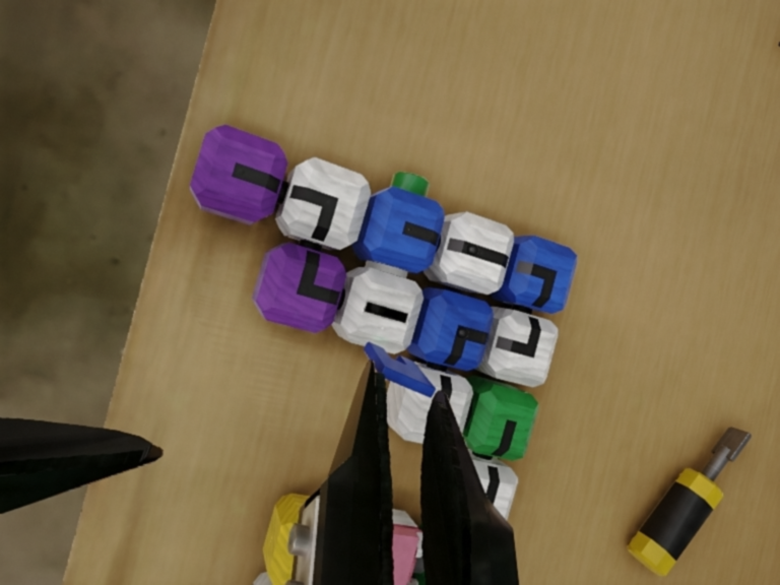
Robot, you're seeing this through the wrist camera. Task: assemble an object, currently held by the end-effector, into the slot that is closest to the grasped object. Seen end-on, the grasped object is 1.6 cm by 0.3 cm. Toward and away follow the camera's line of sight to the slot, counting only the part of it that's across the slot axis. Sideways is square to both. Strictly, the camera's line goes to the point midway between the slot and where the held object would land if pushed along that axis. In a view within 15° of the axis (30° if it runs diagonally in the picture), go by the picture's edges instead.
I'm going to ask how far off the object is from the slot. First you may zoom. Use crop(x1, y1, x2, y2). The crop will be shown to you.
crop(220, 260, 450, 490)
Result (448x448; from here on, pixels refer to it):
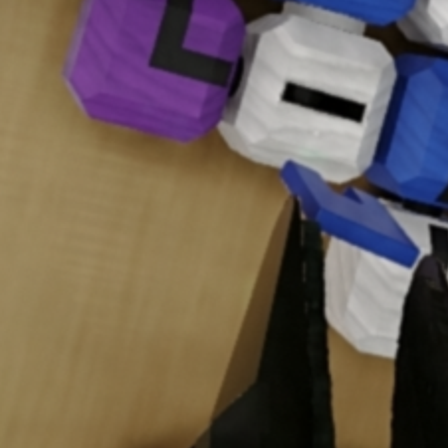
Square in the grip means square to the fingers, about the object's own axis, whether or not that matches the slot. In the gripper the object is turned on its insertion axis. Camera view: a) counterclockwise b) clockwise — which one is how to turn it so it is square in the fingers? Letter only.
a
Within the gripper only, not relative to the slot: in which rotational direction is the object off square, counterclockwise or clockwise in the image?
Clockwise
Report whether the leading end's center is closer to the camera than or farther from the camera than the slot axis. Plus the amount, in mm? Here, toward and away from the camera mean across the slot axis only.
10.0 mm closer
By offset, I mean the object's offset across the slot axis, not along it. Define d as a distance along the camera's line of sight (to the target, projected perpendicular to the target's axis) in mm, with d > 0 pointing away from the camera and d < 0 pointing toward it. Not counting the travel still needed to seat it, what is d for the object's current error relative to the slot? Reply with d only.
-10.0
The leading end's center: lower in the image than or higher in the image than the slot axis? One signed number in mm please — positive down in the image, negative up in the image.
+12.1
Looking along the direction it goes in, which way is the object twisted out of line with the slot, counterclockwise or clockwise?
It's twisted 9° clockwise out of line.
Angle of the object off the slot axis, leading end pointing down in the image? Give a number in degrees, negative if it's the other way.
-11
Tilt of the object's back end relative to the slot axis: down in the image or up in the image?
down
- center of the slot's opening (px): [325, 102]
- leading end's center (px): [324, 180]
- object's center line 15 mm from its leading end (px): [352, 218]
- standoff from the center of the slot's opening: 42.9 mm
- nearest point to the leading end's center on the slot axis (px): [411, 129]
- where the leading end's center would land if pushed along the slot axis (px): [254, 143]
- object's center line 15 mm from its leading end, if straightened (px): [358, 198]
